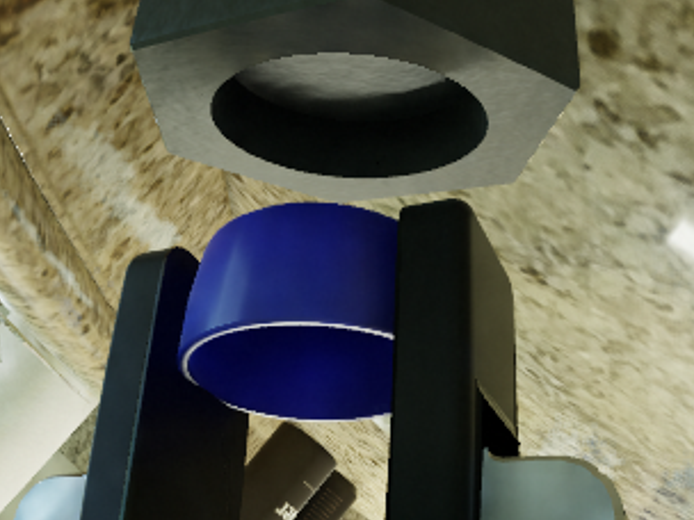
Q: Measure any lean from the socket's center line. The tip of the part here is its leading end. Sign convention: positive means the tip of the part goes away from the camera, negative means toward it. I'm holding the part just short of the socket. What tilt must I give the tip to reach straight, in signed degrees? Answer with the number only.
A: -14
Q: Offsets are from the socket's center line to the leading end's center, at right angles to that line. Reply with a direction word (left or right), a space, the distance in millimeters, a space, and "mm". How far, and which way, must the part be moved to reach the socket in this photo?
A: right 2 mm
